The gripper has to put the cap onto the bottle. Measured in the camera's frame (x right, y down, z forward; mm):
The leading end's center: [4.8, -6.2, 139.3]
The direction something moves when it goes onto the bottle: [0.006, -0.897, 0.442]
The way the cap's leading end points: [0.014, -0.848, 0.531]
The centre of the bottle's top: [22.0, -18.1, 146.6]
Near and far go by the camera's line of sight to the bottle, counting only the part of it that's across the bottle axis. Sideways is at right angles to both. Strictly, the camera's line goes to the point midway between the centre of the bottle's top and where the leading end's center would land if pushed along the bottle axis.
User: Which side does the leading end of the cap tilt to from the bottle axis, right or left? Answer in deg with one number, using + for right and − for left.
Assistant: 0
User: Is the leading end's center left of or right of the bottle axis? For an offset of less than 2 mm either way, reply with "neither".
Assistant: Left
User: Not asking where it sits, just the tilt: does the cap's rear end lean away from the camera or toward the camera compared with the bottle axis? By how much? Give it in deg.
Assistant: Toward, 6°
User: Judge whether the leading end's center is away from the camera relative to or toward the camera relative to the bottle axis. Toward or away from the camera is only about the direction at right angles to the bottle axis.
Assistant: Toward
